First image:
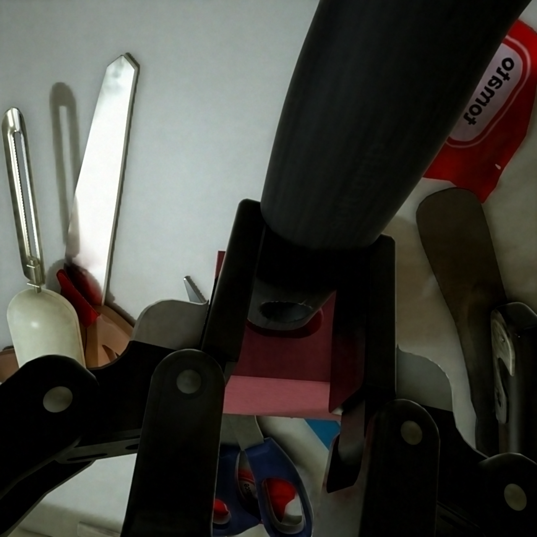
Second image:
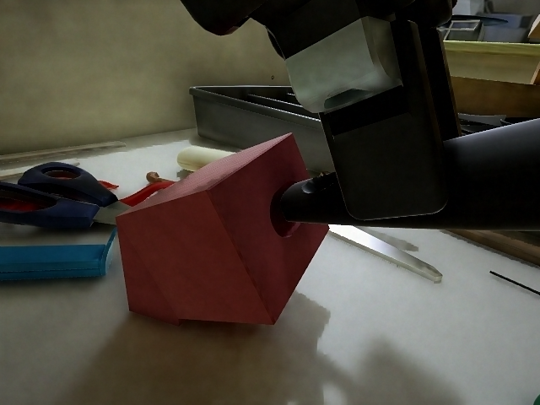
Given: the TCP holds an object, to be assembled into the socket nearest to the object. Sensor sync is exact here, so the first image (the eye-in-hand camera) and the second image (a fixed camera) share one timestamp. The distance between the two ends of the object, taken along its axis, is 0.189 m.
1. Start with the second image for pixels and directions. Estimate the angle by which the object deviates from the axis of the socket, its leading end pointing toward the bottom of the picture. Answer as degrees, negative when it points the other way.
-5
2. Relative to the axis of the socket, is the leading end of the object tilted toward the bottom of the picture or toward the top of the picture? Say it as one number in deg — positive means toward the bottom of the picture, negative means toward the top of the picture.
-5
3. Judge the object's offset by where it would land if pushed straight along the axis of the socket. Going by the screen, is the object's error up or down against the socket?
The error is up on the screen.
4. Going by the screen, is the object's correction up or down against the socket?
The correction is down on the screen.
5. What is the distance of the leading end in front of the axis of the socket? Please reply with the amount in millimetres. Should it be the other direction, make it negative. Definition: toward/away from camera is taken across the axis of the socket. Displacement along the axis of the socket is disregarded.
-2
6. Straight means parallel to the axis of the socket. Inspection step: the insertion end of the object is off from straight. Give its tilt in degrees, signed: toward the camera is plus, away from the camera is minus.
-5°
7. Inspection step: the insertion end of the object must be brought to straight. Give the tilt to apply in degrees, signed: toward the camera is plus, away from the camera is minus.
5°
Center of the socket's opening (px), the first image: [282, 313]
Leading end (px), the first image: [275, 316]
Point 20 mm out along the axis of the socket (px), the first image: [291, 282]
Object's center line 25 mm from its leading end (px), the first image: [294, 273]
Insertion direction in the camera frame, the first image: [-0.09, 0.52, 0.85]
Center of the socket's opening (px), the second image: [289, 207]
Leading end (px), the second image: [292, 201]
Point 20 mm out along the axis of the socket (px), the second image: [345, 196]
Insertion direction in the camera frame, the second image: [-0.80, 0.18, 0.57]
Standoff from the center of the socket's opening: 1 mm
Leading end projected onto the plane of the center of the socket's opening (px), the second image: [291, 201]
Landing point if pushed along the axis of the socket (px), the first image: [275, 316]
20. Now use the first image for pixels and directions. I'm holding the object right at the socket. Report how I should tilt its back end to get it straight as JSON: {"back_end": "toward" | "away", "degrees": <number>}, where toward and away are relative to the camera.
{"back_end": "toward", "degrees": 4}
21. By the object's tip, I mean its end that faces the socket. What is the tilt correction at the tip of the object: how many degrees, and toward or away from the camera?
4° away from the camera
